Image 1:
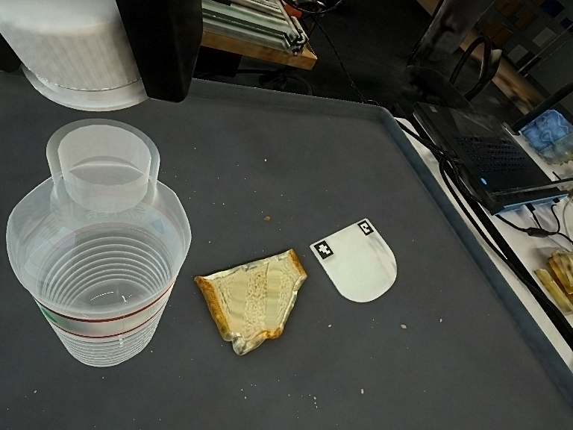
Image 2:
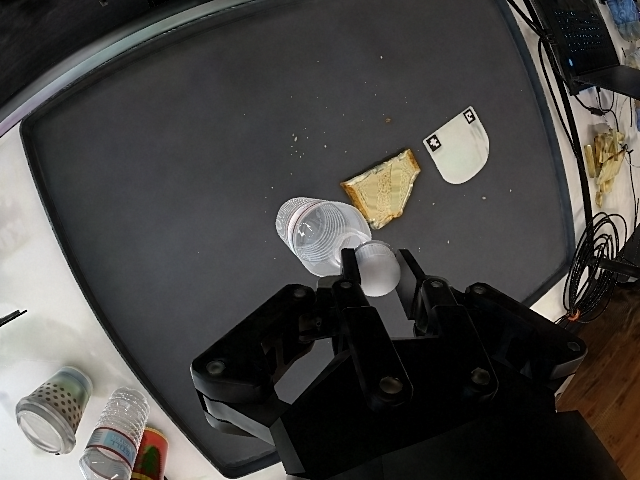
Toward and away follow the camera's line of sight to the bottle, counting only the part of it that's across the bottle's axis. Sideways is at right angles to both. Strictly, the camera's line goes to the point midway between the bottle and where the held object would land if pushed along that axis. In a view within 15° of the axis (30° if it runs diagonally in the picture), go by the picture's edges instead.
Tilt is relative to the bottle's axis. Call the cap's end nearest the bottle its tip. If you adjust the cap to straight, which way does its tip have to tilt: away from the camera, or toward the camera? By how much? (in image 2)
Toward the camera, 6 degrees
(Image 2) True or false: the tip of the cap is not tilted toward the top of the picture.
False
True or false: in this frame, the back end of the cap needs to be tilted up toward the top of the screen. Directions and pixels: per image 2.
True
